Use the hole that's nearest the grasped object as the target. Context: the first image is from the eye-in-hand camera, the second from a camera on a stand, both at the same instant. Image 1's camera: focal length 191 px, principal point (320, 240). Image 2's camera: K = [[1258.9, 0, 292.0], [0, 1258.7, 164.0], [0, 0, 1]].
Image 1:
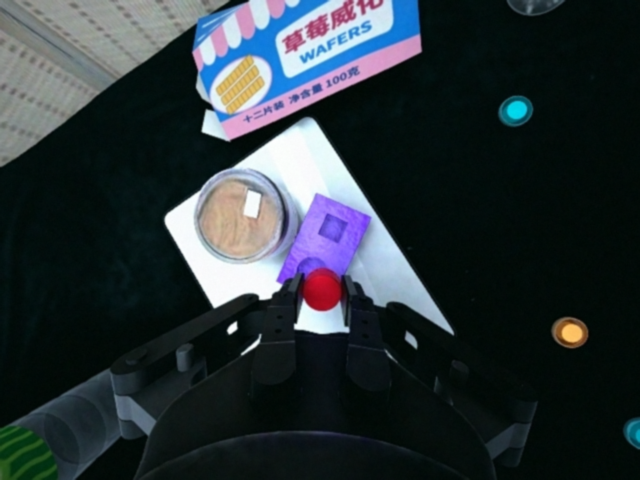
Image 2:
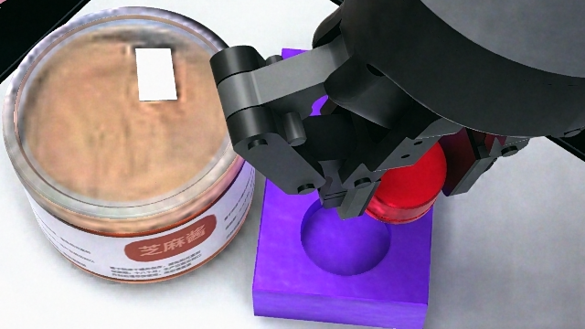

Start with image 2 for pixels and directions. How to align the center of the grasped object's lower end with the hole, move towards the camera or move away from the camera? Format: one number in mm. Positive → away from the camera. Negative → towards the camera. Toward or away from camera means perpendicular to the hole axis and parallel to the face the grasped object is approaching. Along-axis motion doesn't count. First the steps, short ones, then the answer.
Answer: Image 2: leading end at (394, 179), hole at (346, 232)
Image 1: leading end at (322, 285), hole at (312, 272)
Let g be the gap along the axis, d the offset away from image 2's camera, and s the offset to the right in image 2
s ≈ 14.2 mm
In image 2 it looks 18.4 mm out along the axis: 0.43 g + 0.9 d - 0.03 s = 18.4
In image 1 it looks 2.4 mm out along the axis: 0.23 g - 0.95 d - 0.22 s = 2.4
Solving: g = 37.1 mm, d = 3.2 mm
Answer: -3.2
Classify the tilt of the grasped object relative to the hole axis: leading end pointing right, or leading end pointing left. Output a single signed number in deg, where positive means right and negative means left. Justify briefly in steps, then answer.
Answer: Leading end at (394, 179)
10 mm back along its center line: (400, 169)
If it were straight, that would be at (396, 165)
The difference has a component of 4.4 px right
At about 3.13 px/mm, that's 4.4 / 3.13 = 1.4 mm
Its tail end leans asin(1.4 / 10) = 8° that way, so its leading end points left
Answer: -8
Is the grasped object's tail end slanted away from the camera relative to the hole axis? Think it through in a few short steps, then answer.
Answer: Leading end at (394, 179)
10 mm back along its center line: (400, 169)
If it were straight, that would be at (396, 165)
The difference has a component of 3.2 px towards the camera
At about 2.74 px/mm, that's 3.2 / 2.74 = 1.2 mm
Its tail end leans asin(1.2 / 10) = 7° that way, so its leading end points away from the camera
Answer: No
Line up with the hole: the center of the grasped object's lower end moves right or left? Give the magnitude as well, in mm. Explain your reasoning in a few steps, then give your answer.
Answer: Leading end at (394, 179), hole at (346, 232)
Gap along the axis ≈ 37.1 mm
Pushed straight in, it lands at (387, 228)
Its miss has a component of 40.3 px right
Scale that way ≈ 2.84 px/mm
Offset = 40.3 / 2.84 = 14.2 mm
Answer: Left, 14.2 mm
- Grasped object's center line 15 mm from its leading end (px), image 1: (322, 294)
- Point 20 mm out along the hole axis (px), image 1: (308, 276)
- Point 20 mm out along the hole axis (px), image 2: (348, 207)
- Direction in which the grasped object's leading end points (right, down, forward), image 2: [-0.12, 0.35, 0.93]
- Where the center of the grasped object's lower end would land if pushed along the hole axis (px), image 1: (326, 276)
